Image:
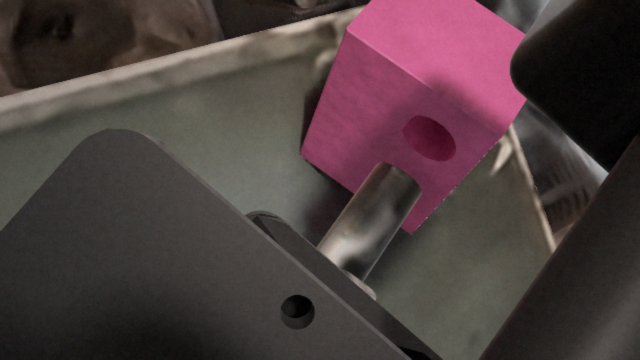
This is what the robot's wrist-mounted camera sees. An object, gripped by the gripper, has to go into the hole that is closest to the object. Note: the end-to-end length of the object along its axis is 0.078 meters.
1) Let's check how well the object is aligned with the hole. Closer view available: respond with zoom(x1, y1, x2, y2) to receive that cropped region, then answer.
zoom(310, 50, 520, 260)
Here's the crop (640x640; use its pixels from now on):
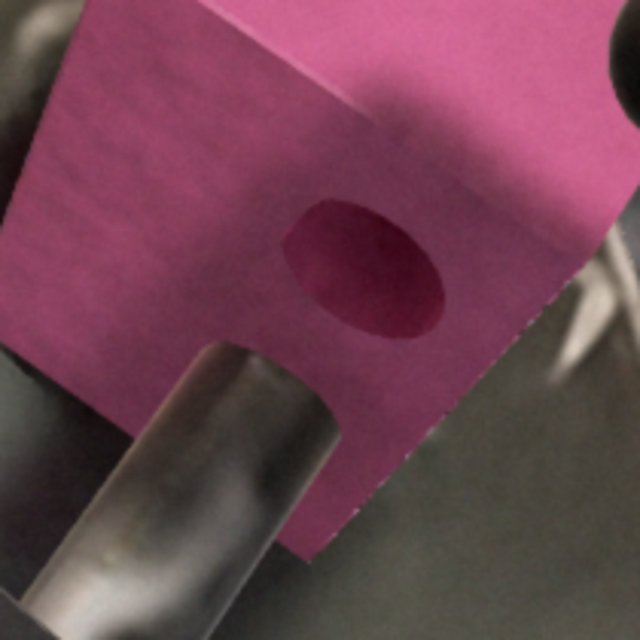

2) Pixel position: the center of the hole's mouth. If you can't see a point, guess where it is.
(361, 270)

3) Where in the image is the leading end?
(270, 392)

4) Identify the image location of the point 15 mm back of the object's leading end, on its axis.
(185, 513)

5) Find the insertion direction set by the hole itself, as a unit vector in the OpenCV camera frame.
[0.56, -0.69, 0.46]

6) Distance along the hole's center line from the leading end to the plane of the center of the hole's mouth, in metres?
0.0180 m

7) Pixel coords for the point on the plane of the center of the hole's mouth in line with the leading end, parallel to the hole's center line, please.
(360, 267)

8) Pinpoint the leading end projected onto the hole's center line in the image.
(271, 395)

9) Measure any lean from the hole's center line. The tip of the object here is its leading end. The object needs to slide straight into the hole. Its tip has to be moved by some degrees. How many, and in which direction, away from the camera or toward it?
8.8 degrees, away from the camera.

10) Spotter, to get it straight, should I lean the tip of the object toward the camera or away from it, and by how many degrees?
Away from the camera, 8.8°

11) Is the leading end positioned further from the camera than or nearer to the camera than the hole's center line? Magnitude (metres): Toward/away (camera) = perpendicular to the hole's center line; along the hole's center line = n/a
0.0003 m nearer
